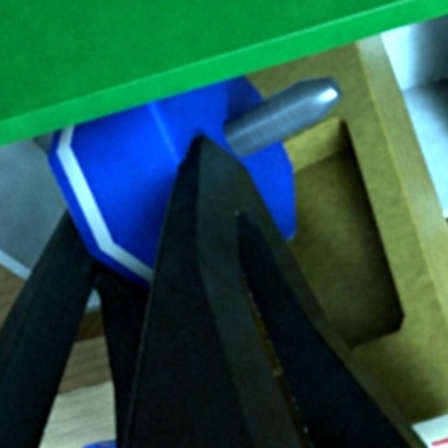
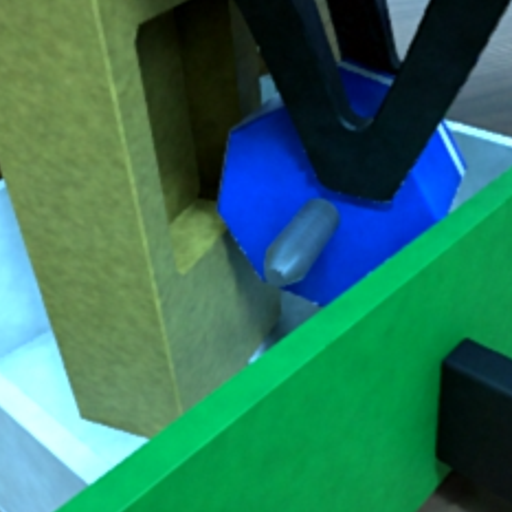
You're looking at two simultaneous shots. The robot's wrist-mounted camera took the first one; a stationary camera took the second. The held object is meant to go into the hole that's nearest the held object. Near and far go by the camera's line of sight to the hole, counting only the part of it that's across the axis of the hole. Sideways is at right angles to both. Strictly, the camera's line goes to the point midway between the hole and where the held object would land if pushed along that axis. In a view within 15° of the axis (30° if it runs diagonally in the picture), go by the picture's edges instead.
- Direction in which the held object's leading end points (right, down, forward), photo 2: [-0.92, -0.38, 0.14]

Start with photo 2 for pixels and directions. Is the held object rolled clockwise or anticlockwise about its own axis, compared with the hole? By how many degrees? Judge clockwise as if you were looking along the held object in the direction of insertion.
3° clockwise
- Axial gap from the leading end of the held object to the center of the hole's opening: 3.2 mm
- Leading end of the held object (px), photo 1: (247, 222)
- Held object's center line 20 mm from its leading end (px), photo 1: (188, 170)
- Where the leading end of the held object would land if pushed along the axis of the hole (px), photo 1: (255, 226)

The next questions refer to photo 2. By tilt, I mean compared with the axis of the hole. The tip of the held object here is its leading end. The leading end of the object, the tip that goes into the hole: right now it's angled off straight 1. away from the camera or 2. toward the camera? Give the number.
2

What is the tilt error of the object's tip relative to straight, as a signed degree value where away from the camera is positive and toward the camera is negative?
-8°
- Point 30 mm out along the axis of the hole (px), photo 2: (347, 152)
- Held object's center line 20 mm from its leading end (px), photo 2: (333, 183)
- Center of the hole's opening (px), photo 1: (306, 241)

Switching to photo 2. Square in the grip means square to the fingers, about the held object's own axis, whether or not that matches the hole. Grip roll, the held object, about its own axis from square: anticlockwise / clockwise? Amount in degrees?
1° clockwise
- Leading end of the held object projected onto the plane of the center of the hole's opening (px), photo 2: (233, 147)
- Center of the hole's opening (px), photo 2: (202, 131)

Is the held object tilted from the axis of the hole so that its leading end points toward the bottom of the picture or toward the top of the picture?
Up

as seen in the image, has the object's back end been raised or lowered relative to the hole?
it's been lowered.
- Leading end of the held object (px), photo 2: (247, 149)
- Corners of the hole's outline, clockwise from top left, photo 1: (225, 172), (343, 112), (408, 327), (267, 379)

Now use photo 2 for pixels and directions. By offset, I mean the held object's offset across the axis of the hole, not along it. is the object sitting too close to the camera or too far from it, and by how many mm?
too far from the camera, 13.8 mm

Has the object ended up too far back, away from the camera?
Yes
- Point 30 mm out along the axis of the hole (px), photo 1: (225, 194)

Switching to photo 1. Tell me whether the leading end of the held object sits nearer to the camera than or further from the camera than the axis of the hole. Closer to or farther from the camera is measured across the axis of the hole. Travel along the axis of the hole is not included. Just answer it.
Further

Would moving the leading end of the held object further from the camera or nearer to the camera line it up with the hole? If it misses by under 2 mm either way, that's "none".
Nearer
